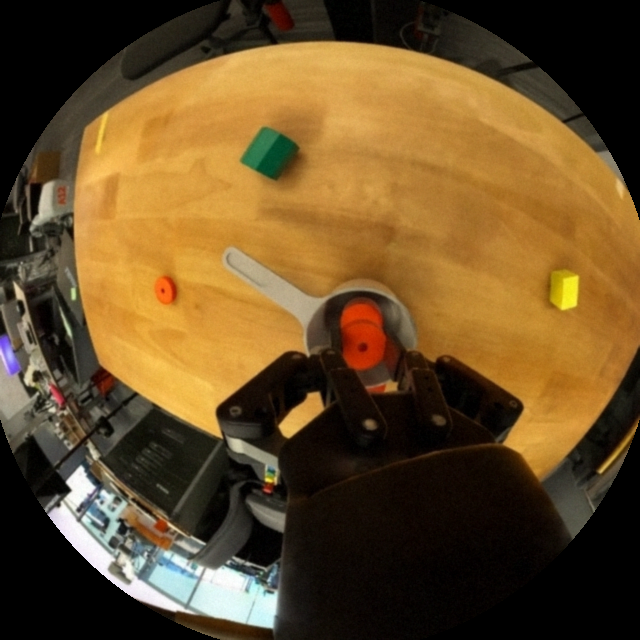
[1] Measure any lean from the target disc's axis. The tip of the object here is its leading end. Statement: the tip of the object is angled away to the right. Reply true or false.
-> false
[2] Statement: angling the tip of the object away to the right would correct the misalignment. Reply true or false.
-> true
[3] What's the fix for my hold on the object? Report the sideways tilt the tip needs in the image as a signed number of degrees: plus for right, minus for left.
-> 10°
